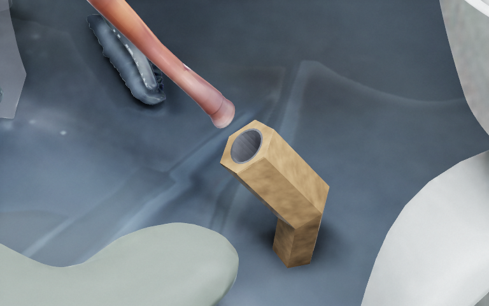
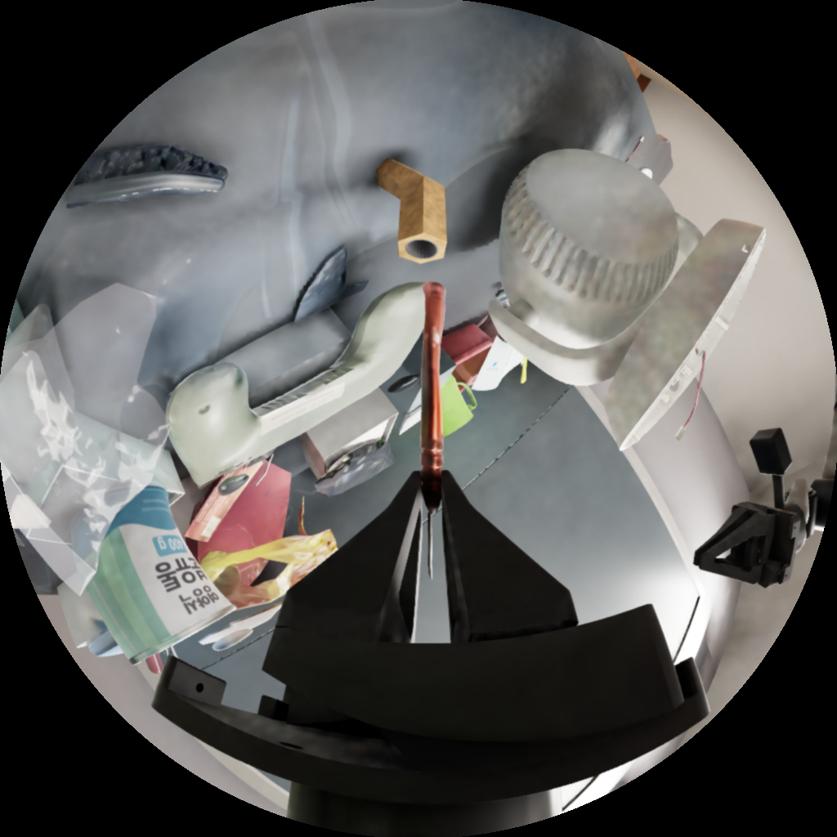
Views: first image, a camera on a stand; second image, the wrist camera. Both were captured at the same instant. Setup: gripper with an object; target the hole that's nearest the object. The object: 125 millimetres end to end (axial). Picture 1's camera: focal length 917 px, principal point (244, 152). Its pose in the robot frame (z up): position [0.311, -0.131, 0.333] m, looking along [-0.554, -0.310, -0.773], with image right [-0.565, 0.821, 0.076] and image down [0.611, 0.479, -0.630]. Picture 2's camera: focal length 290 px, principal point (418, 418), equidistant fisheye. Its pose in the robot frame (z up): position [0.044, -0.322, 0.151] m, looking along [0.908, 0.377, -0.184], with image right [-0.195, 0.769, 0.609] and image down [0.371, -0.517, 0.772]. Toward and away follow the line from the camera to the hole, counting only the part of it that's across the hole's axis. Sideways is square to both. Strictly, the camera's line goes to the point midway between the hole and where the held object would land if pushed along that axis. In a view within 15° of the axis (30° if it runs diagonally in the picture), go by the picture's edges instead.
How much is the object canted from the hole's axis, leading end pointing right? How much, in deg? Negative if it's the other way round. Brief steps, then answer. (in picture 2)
Leading end at (433, 286)
50 mm back along its center line: (432, 399)
If it were straight, that would be at (433, 399)
The difference has a component of 0.6 px left
At about 2.54 px/mm, that's 0.6 / 2.54 = 0.2 mm
Its tail end leans asin(0.2 / 50) = 0° that way
=> 0

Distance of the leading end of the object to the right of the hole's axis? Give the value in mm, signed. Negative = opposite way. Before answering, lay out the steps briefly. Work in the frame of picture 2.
Leading end at (433, 286), hole at (421, 249)
Gap along the axis ≈ 19.1 mm
Pushed straight in, it lands at (433, 251)
Its miss has a component of 12.1 px right
Scale that way ≈ 2.19 px/mm
Offset = 12.1 / 2.19 = 5.5 mm
=> +5.5

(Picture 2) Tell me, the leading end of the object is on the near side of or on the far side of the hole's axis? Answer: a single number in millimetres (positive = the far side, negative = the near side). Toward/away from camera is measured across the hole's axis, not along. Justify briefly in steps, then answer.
Picture 2: leading end at (433, 286), hole at (421, 249)
Picture 1: leading end at (226, 117), hole at (246, 146)
Let g be the gap along the axis, d the offset away from picture 2's camera, and s the offset to the right in picture 2
s ≈ 5.5 mm
In picture 2 it looks 16.2 mm out along the axis: 0.8 g + 0.6 d - 0.01 s = 16.2
In picture 1 it looks 12.1 mm out along the axis: 0.8 g - 0.4 d - 0.44 s = 12.1
Solving: g = 19.0 mm, d = 1.7 mm
=> +1.7
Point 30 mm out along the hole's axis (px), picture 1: (197, 98)
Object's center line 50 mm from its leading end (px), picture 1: (134, 27)
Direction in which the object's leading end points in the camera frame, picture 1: [0.58, 0.55, 0.60]
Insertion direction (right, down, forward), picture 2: [0.02, -1.00, 0.06]
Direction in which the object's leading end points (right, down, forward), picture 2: [0.02, -1.00, 0.06]
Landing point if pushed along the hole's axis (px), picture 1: (256, 147)

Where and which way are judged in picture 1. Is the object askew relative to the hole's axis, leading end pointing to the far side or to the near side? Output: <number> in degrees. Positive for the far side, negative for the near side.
0
